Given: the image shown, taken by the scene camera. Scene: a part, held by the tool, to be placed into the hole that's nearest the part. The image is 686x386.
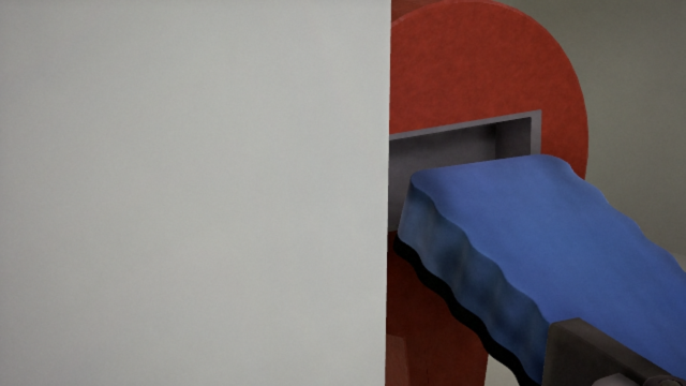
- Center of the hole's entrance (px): (452, 172)
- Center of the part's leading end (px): (468, 194)
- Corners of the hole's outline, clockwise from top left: (370, 143), (531, 116), (529, 198), (370, 229)
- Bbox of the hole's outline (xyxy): [370, 116, 531, 229]
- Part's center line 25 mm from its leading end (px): (518, 243)
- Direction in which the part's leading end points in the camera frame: [-0.49, -0.52, 0.70]
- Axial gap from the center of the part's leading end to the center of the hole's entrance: 9 mm
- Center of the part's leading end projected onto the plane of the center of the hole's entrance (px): (449, 186)
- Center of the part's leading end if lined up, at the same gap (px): (470, 179)
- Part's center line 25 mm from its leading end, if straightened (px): (523, 217)
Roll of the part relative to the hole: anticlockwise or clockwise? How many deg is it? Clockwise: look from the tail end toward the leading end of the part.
2 deg clockwise
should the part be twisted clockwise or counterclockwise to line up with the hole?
counterclockwise
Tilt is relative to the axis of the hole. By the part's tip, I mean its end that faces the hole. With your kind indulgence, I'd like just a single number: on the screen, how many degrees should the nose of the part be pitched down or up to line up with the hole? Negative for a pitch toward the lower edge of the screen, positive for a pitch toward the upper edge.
-16°
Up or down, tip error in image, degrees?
Up 16°
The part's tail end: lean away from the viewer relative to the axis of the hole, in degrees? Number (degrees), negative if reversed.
+7
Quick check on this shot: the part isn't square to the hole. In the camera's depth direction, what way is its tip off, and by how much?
Toward the camera, 7°
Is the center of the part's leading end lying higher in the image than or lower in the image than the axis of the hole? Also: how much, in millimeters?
4 mm lower
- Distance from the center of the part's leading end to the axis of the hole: 4 mm
